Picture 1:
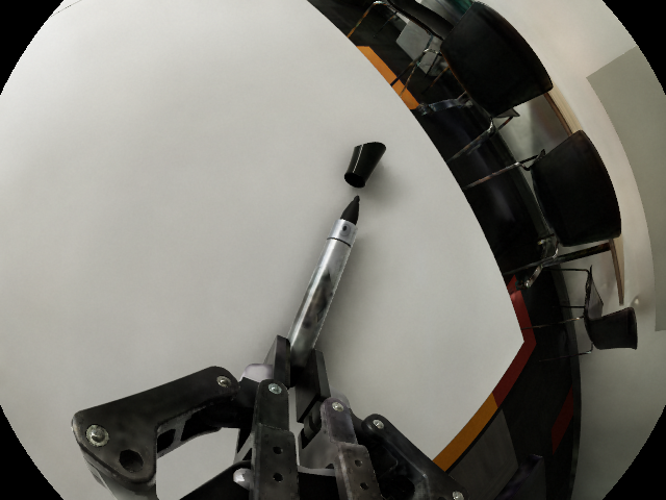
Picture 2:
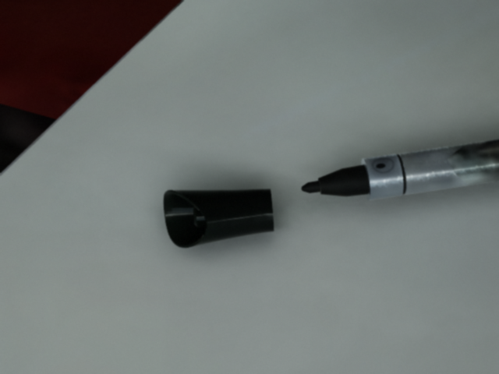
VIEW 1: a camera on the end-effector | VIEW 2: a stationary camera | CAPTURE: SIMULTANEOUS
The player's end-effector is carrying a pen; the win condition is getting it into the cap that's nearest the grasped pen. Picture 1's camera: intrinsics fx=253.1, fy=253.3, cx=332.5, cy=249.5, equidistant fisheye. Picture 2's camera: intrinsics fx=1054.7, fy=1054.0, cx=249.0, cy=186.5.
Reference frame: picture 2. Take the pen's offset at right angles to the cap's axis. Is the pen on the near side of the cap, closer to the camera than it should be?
No

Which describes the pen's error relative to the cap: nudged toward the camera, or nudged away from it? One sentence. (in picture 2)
It's nudged away from the camera.

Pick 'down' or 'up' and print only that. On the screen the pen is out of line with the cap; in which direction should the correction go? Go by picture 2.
down

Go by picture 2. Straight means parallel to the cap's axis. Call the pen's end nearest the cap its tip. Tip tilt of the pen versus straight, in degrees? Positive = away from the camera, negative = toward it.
-3°

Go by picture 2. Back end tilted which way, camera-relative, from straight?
Away from the camera.

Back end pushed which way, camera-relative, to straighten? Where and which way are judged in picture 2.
Toward the camera.

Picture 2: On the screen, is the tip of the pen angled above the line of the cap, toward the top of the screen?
No

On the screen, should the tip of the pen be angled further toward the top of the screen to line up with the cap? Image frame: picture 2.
Yes
